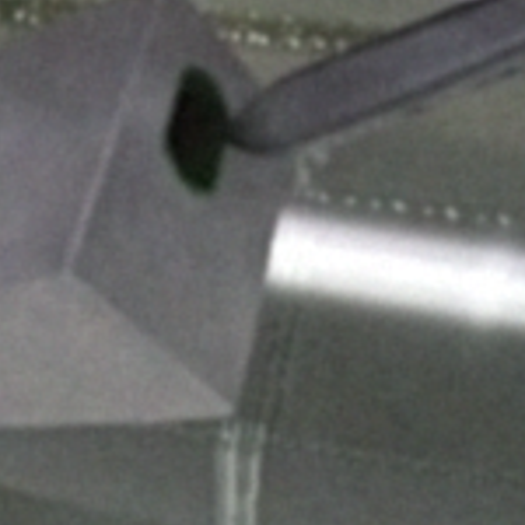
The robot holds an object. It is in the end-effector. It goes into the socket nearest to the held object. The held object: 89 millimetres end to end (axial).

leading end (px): (229, 137)
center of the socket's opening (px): (199, 128)
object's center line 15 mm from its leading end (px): (379, 82)
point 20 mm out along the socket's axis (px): (414, 64)
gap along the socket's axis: 1.3 mm
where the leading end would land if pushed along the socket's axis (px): (217, 141)
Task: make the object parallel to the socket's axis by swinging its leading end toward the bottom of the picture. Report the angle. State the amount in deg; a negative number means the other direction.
-4
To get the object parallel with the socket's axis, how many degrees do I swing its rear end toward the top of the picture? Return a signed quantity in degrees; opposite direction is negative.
-4
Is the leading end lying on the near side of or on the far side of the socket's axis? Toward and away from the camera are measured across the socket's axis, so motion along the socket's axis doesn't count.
far side
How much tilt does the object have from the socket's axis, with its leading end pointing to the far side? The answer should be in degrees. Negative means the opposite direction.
3
